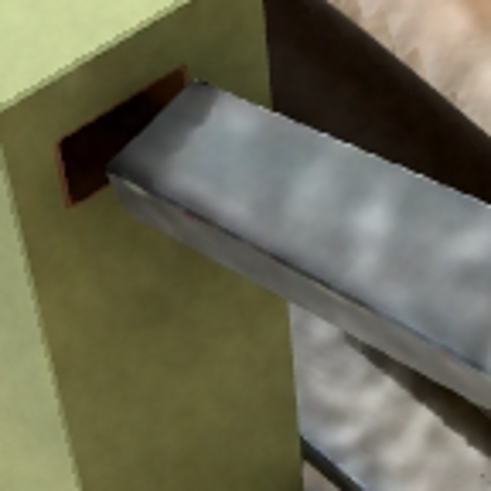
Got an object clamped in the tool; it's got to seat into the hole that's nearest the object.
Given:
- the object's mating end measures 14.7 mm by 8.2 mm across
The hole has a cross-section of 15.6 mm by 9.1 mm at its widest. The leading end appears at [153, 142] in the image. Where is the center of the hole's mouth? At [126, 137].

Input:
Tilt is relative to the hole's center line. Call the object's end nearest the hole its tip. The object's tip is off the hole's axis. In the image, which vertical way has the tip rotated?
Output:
Down

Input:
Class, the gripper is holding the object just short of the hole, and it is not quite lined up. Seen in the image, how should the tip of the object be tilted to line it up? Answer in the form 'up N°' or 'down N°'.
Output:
up 11°

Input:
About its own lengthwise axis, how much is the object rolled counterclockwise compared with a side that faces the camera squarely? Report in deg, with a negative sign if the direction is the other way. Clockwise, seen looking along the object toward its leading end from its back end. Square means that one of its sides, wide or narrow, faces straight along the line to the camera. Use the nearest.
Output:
-25

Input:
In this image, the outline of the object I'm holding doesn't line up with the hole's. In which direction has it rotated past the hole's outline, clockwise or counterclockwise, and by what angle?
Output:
Counterclockwise, 12°.

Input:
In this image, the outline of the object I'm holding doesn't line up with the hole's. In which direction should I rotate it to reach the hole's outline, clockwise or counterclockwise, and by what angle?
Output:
Clockwise, 12°.

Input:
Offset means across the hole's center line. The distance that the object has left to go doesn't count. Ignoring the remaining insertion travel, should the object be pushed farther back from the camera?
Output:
No.

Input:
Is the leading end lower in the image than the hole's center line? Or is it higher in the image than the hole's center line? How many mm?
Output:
Higher, 1.3 mm

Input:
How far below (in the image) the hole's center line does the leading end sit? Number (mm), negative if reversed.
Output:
-1.3

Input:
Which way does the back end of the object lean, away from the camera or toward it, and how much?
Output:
Away from the camera, 4 degrees.

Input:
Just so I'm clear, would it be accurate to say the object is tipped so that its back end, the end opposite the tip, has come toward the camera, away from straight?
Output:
No

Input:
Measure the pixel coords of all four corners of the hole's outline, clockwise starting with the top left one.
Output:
[58, 141], [182, 66], [190, 132], [71, 207]

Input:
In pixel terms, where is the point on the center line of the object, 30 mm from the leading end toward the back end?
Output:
[395, 259]

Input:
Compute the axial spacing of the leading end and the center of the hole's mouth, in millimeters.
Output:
2.3 mm

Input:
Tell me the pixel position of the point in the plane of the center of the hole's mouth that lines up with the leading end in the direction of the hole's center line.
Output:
[139, 131]
